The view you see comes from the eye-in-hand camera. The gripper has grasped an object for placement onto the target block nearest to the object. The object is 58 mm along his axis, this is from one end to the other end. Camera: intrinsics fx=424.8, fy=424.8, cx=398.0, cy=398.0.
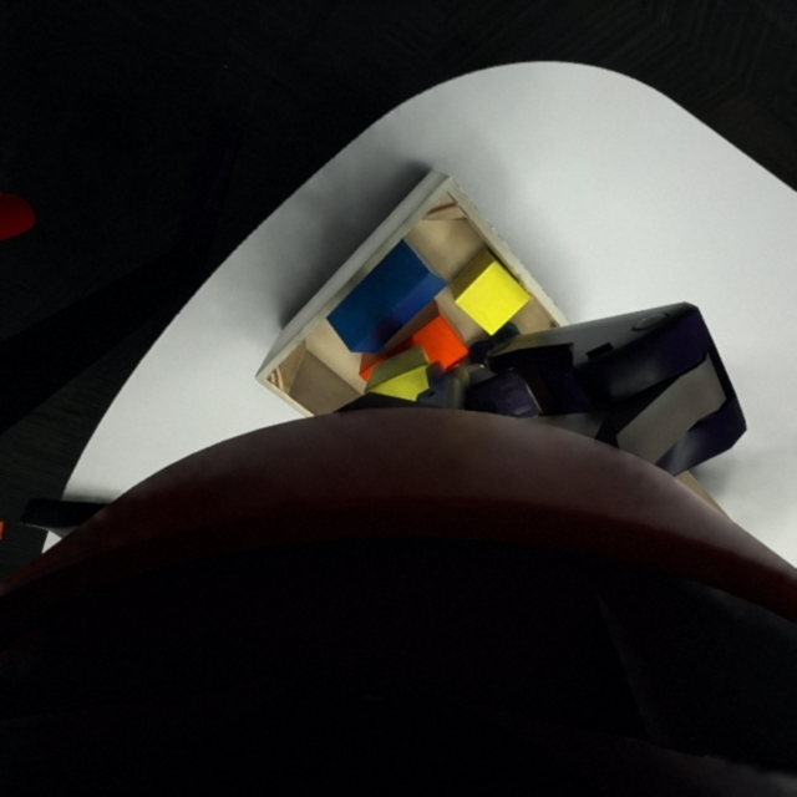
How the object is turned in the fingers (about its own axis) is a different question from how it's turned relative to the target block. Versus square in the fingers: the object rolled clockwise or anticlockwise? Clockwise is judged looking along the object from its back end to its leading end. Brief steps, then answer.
Across its leading end, its midline runs from [384, 390] to [432, 367]
Square in the fingers, that would run from [385, 392] to [431, 365]
So it's rolled about 5° clockwise
Answer: clockwise

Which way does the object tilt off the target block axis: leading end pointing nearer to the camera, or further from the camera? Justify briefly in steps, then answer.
If it were straight, the object would be seen about 29° from end-on
It's seen about 12° from end-on
Its back end leans 29 - 12 = 17° nearer to the camera, so its leading end points further from the camera
Answer: further

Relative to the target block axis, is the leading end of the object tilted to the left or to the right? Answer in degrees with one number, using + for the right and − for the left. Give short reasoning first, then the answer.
Leading end at [408, 378]
30 mm back along its center line: [408, 391]
If it were straight, that would be at [410, 408]
The difference has a component of 0.2 px to the left
At about 2.11 px/mm, that's 0.2 / 2.11 = 0.1 mm
Its back end leans asin(0.1 / 30) = 0° that way
Answer: 0

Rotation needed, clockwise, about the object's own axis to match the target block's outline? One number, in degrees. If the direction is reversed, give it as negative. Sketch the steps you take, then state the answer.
Across its leading end, its midline runs from [384, 390] to [432, 367]
Matched to the target block, that would run from [387, 395] to [429, 362]
So it's rolled about 13° clockwise
Answer: -13

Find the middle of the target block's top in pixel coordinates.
[413, 363]

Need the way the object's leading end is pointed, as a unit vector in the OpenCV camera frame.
[0.01, -0.24, 0.97]

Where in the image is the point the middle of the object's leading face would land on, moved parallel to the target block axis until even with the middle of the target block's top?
[407, 363]

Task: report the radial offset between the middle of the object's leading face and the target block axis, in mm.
3.4 mm
